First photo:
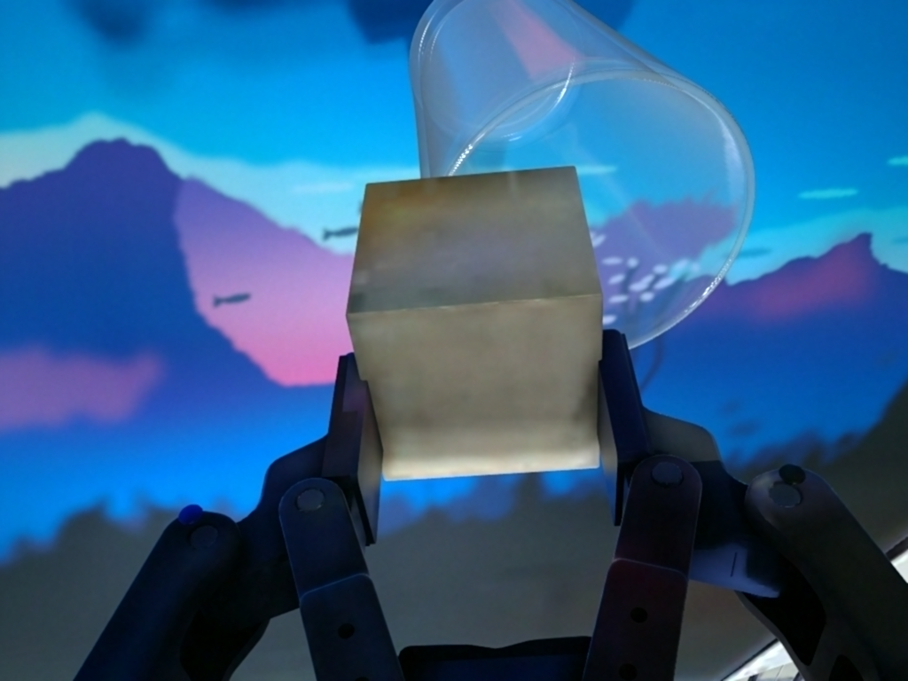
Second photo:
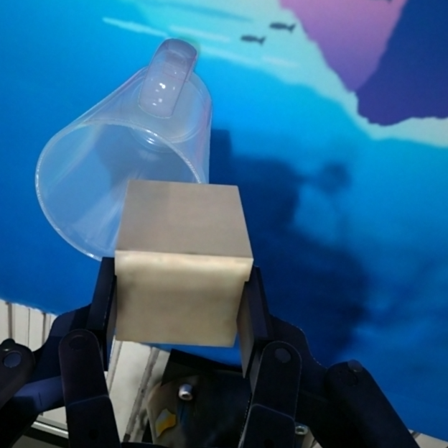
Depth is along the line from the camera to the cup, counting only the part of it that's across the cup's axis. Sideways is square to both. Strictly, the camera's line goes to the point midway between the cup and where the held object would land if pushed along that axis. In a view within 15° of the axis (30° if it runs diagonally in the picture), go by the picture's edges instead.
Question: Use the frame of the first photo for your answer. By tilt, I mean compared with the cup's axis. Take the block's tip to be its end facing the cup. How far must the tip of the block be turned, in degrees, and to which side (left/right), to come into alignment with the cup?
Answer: 10 degrees, left
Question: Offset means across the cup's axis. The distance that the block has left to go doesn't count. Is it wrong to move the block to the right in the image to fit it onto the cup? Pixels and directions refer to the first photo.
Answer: No
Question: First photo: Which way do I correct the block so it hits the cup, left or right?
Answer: right
